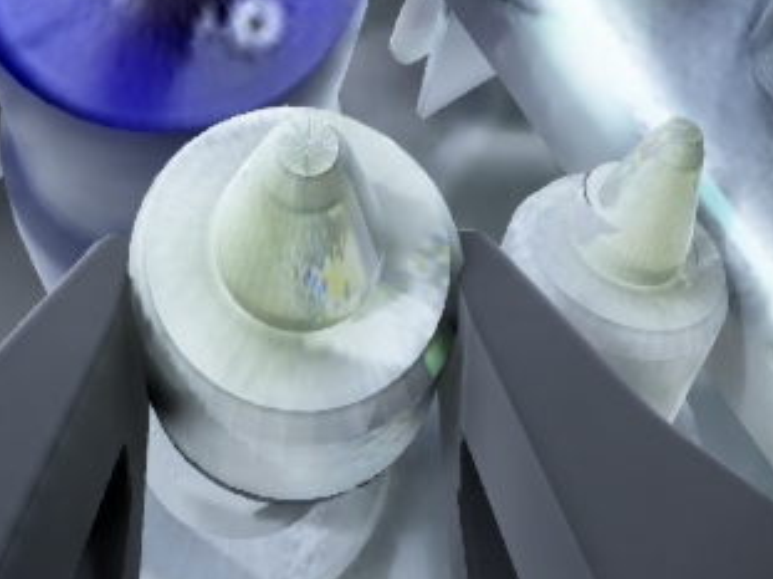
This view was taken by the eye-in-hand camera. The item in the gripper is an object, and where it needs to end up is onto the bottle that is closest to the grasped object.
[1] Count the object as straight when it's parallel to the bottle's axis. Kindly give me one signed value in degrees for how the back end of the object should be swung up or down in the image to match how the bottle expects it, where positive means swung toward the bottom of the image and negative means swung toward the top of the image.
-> +7°
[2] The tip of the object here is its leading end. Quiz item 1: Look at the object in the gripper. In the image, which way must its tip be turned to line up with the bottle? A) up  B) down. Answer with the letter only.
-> A
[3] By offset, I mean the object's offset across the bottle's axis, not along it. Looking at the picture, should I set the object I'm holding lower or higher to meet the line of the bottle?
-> higher
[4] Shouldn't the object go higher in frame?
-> Yes
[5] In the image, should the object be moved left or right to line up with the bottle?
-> Left
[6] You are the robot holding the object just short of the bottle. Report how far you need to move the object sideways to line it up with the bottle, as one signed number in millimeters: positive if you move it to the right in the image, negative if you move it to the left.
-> -3.7 mm
